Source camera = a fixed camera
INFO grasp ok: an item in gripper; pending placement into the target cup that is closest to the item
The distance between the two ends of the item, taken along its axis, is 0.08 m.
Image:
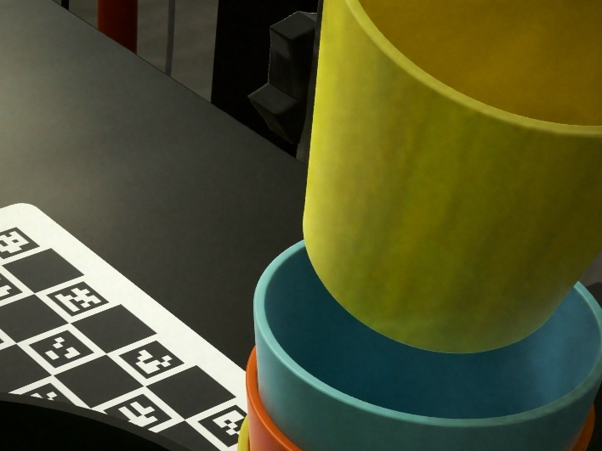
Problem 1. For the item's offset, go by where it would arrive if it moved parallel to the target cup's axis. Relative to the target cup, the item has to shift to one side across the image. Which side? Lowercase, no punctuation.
right

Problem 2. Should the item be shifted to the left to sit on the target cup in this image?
No

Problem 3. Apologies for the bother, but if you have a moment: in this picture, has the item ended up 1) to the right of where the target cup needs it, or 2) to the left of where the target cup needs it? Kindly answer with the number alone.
2

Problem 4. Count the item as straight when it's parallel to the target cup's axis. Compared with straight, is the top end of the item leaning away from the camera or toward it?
Toward

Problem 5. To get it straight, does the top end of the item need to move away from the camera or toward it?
Away

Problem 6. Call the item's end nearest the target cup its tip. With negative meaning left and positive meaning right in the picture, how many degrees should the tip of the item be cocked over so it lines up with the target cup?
8°

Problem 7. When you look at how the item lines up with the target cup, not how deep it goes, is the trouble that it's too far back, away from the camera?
Yes

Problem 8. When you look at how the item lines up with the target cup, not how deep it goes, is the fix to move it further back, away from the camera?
No
